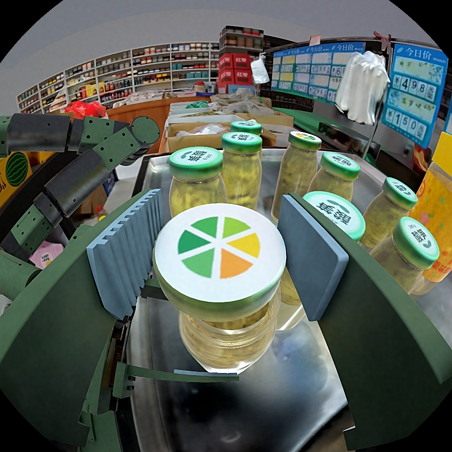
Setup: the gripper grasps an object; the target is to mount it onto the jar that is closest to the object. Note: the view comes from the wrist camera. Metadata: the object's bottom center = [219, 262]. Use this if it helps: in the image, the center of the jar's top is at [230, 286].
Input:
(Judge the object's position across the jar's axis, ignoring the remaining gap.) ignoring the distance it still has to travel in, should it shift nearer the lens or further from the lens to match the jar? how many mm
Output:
nearer the lens, 7.3 mm
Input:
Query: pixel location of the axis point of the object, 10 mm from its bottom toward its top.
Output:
[219, 247]
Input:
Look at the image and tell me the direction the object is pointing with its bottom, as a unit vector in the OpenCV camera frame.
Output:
[-0.01, 0.73, 0.68]
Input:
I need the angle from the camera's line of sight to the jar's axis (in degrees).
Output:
29
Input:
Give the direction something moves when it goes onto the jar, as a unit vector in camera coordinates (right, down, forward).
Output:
[-0.02, 0.74, 0.68]
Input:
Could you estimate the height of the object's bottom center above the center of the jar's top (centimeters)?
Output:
0.68
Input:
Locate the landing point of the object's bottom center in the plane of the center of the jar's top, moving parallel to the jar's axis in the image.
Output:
[219, 271]
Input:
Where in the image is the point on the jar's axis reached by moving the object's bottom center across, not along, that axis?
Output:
[231, 278]
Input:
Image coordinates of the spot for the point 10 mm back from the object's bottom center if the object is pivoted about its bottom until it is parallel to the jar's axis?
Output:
[219, 247]
